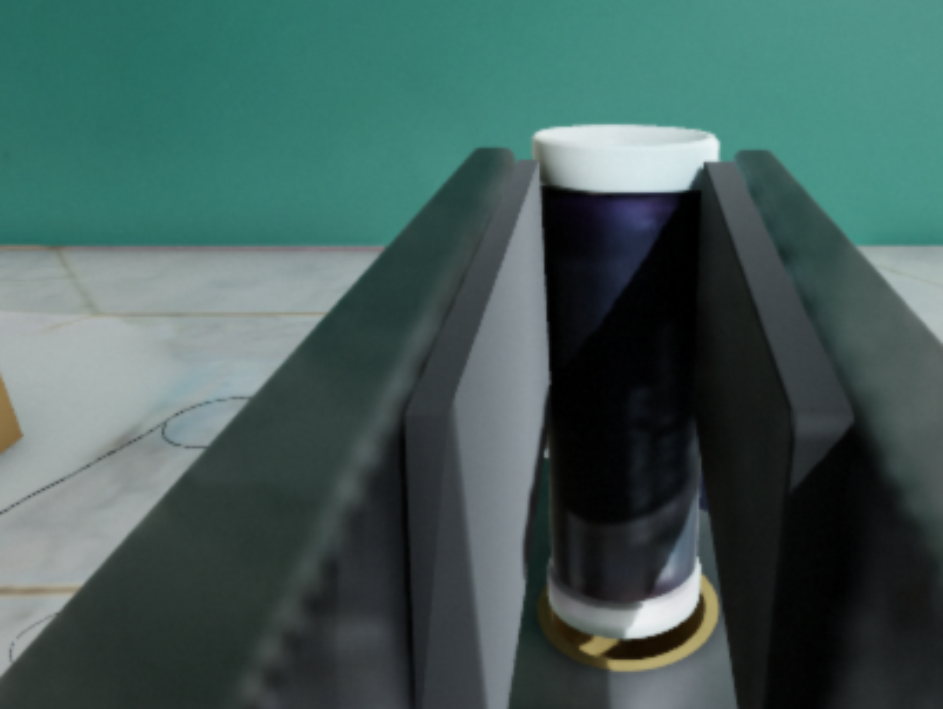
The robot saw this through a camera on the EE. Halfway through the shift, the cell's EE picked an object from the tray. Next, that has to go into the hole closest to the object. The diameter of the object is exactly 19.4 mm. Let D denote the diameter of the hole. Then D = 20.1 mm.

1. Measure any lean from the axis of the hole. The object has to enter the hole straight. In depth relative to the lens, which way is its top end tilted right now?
Away from the lens
